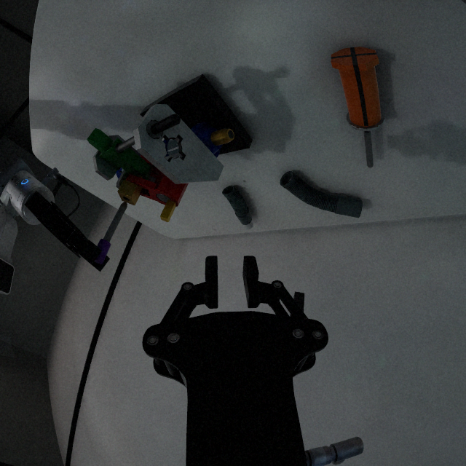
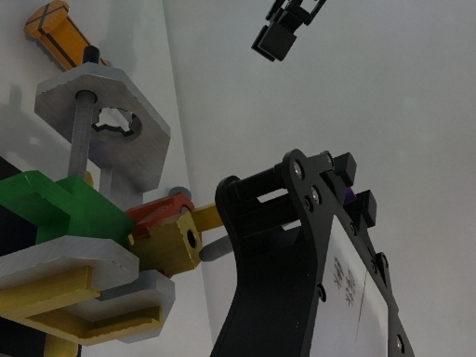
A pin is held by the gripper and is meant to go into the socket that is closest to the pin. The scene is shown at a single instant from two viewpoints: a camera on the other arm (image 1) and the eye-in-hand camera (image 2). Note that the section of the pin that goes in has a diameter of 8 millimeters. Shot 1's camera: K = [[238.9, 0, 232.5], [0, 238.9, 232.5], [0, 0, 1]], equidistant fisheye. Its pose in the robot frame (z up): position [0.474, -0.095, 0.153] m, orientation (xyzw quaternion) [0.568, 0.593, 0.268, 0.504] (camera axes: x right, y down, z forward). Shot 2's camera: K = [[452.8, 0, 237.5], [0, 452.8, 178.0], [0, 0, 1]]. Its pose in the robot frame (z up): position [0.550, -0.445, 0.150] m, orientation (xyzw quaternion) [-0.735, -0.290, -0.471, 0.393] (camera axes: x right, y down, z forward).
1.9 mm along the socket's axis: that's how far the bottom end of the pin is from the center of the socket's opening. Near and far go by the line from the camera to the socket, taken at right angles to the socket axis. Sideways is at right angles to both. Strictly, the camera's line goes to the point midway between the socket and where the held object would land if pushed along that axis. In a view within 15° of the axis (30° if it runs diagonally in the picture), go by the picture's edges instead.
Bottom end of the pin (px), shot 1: (125, 203)
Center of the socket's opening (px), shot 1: (126, 198)
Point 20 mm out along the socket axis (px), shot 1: (118, 214)
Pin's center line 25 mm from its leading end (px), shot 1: (116, 220)
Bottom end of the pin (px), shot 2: (201, 257)
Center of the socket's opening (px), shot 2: (191, 238)
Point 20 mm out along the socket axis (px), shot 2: (230, 227)
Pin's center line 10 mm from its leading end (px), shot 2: (219, 248)
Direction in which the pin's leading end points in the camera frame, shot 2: [-0.86, 0.45, 0.23]
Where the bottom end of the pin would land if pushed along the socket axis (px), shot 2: (197, 258)
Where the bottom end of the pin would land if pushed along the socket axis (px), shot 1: (126, 201)

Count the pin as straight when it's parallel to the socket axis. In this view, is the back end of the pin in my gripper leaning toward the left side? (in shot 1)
Yes

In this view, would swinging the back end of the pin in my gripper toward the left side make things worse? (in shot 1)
Yes

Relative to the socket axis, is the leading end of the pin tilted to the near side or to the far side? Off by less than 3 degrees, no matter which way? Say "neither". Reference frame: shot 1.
Far side

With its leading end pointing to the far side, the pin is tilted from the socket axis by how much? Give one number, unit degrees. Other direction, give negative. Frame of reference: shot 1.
9

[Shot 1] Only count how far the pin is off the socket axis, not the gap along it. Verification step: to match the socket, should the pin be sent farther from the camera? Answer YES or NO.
NO

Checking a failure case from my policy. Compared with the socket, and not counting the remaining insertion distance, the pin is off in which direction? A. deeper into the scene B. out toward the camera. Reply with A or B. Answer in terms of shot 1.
A
